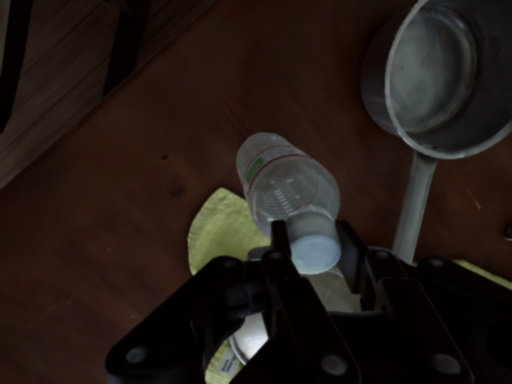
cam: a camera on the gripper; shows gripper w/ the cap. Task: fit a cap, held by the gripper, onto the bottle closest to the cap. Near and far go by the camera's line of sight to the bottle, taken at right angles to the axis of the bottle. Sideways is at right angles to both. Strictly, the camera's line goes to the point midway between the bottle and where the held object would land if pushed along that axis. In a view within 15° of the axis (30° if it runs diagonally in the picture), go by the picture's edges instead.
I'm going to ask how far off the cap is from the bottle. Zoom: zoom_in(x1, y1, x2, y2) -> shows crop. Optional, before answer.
zoom_in(240, 180, 380, 320)
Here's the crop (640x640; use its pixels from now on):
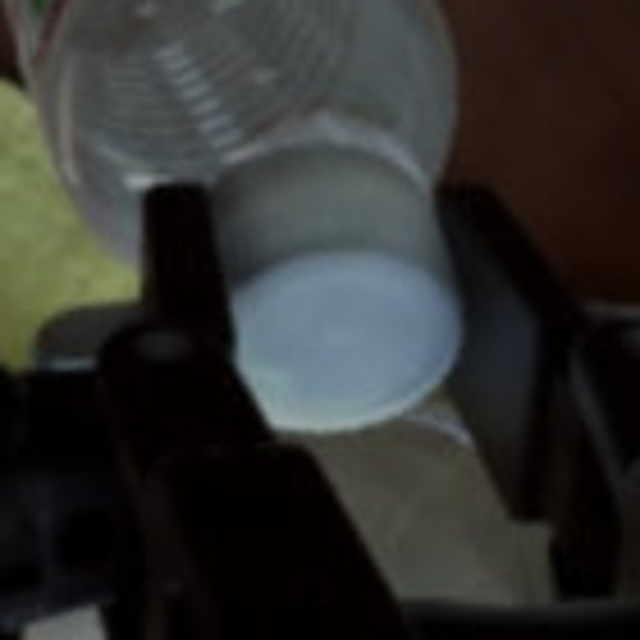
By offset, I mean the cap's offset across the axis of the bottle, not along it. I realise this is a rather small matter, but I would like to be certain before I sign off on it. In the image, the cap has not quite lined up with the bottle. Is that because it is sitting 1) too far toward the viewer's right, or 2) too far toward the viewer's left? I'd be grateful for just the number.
2
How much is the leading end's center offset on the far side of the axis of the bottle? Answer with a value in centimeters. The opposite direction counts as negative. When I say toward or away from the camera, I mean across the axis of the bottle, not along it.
-0.7
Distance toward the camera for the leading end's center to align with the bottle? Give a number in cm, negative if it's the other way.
-0.7
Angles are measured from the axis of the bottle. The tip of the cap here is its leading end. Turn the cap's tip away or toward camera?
away
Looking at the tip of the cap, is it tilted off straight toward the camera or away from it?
Toward
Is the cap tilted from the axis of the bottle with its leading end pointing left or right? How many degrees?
Right, 14 degrees
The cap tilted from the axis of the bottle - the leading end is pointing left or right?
Right
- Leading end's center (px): [308, 242]
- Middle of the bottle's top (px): [348, 237]
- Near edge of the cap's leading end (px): [244, 160]
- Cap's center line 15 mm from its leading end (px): [328, 333]
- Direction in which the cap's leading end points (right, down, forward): [-0.02, -0.56, 0.83]
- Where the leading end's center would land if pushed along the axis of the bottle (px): [289, 213]
